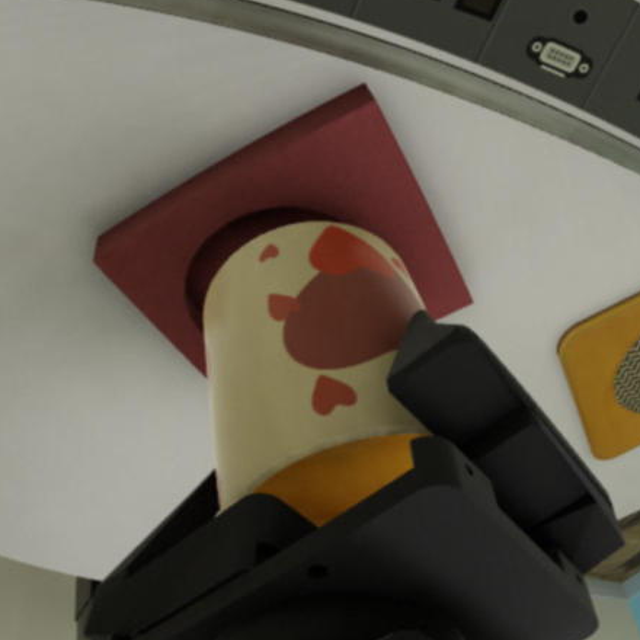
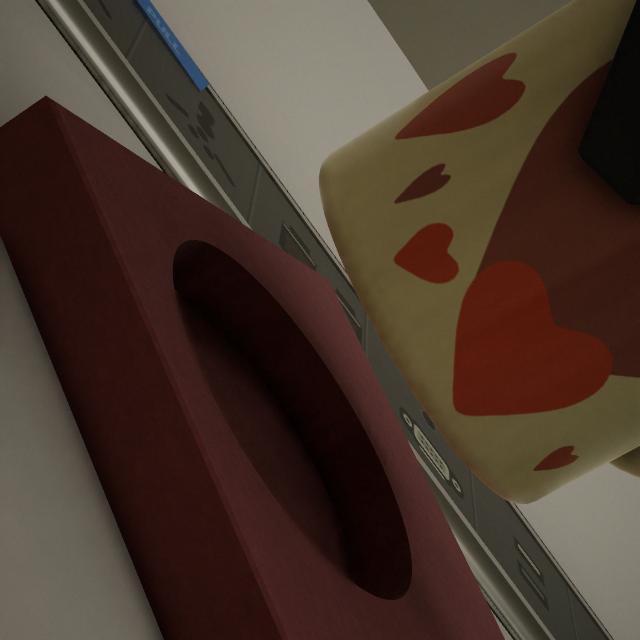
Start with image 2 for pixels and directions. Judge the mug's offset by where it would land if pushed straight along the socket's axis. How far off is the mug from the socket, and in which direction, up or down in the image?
1 mm up

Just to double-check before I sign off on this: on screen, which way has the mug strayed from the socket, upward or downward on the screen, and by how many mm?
Upward, 1 mm

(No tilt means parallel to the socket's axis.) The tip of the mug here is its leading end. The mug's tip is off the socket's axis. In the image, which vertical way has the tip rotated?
Up

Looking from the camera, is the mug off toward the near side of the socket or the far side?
Far side

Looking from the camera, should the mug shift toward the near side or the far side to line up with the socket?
Near side

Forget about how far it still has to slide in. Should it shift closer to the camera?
Yes
